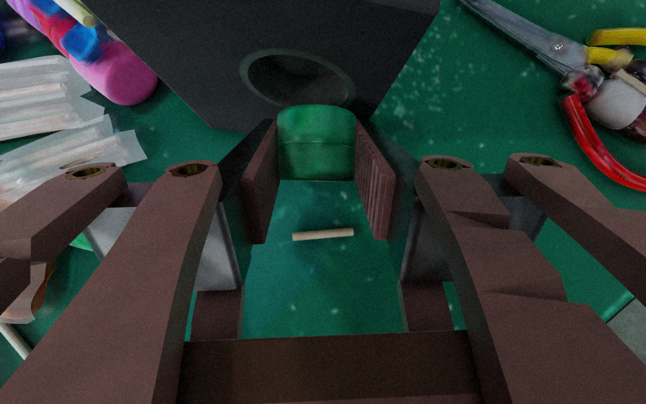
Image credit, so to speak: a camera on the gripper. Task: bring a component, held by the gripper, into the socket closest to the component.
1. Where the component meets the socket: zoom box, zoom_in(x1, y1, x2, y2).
zoom_in(220, 20, 450, 250)
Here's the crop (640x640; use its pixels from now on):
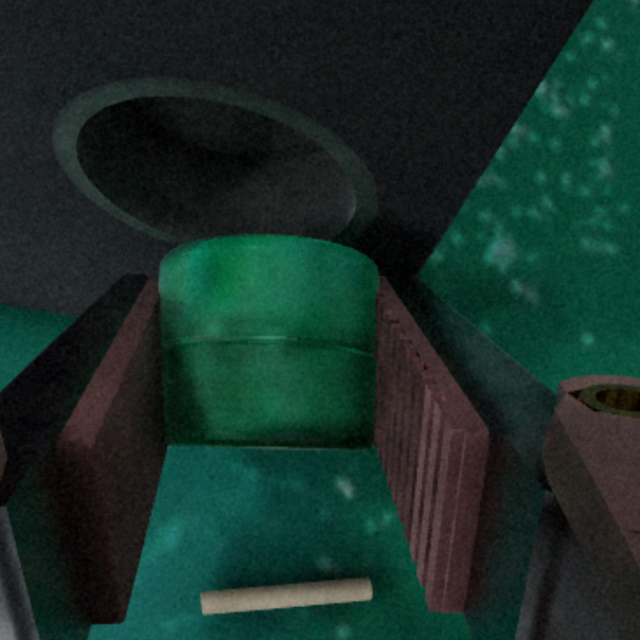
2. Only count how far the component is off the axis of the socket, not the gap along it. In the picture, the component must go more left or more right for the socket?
More left
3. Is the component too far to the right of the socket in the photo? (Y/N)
Y
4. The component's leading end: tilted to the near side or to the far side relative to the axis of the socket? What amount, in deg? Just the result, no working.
Near side, 8°
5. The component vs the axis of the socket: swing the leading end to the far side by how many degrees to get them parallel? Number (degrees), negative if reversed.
8
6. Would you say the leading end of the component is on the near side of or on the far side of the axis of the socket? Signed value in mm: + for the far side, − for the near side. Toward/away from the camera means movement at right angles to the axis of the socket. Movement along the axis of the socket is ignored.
6.4
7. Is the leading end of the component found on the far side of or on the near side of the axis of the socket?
Far side
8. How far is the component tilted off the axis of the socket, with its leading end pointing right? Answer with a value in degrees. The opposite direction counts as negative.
-8
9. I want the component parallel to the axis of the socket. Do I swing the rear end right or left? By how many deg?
Left, 8°
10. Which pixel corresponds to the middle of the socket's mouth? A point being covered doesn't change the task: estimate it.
[218, 188]
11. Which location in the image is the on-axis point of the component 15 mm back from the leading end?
[267, 369]
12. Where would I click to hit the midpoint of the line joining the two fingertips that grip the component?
[268, 342]
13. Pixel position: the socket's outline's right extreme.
[352, 217]
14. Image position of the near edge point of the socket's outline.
[224, 101]
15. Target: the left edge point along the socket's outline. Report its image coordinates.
[77, 158]
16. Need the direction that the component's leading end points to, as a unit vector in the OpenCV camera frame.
[0.02, -1.00, -0.07]
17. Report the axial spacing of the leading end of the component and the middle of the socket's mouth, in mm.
6.3 mm
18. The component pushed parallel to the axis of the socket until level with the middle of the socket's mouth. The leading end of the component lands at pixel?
[276, 224]
